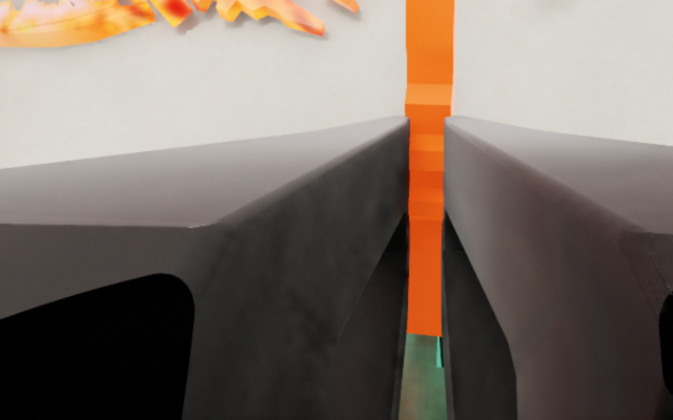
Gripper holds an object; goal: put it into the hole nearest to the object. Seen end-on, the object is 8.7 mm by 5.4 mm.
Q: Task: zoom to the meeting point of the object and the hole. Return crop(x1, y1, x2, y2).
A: crop(300, 110, 590, 400)
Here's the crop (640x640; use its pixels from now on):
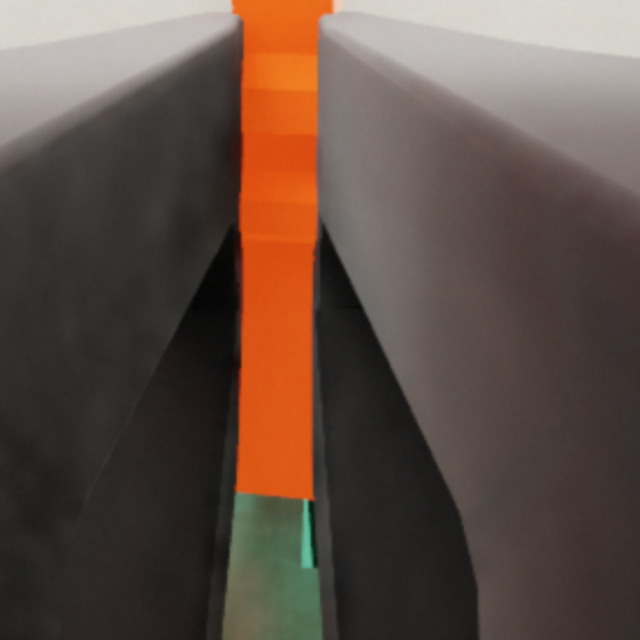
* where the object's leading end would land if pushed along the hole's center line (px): [281, 513]
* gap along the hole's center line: 1.9 mm
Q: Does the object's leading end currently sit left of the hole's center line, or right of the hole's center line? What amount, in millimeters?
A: left, 5.6 mm
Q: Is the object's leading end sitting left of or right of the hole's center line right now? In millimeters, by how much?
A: left, 5.6 mm
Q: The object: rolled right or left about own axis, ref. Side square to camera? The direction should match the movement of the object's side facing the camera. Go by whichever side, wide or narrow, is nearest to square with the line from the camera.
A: left
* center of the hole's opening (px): [370, 510]
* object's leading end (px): [279, 488]
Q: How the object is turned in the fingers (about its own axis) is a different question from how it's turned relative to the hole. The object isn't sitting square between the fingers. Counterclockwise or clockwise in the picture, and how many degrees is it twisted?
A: Clockwise, 7°
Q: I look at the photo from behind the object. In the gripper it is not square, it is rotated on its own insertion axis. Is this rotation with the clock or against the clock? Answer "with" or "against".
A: with
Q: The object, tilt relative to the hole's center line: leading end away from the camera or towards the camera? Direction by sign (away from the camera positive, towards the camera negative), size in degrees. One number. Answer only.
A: 1
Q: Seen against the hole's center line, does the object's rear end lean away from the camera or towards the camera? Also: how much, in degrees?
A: towards, 1°
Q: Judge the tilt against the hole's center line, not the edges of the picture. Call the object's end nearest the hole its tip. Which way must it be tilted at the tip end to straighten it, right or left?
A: right
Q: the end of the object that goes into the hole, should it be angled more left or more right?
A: right
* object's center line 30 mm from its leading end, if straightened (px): [243, 32]
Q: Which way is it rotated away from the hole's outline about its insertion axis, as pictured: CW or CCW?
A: CW
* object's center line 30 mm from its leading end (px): [285, 32]
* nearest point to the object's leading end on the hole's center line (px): [369, 484]
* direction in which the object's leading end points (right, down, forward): [0.04, 0.90, 0.43]
